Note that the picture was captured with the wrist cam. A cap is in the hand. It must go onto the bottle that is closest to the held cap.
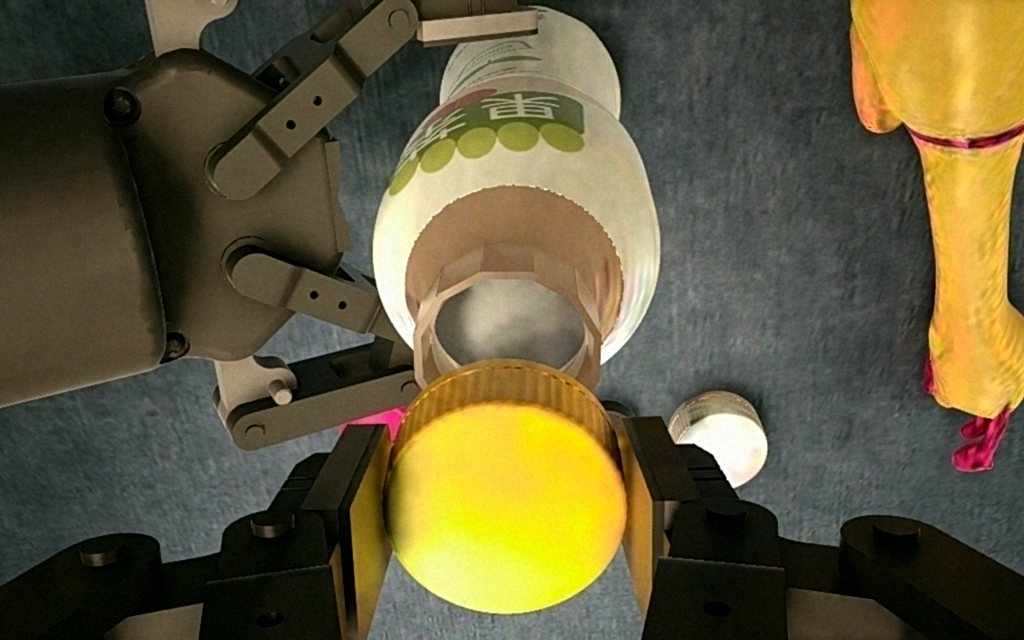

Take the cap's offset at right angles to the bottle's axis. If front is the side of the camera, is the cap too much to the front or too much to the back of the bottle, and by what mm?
Too much to the back, 15.1 mm.
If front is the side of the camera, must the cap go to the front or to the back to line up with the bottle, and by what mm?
To the front, 15.1 mm.
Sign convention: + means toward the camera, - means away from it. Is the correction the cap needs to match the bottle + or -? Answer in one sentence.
The correction is +.
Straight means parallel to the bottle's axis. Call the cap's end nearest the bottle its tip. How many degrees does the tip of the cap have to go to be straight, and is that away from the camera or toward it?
5°, toward the camera
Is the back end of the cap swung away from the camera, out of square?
No
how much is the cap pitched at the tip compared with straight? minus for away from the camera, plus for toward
-5°
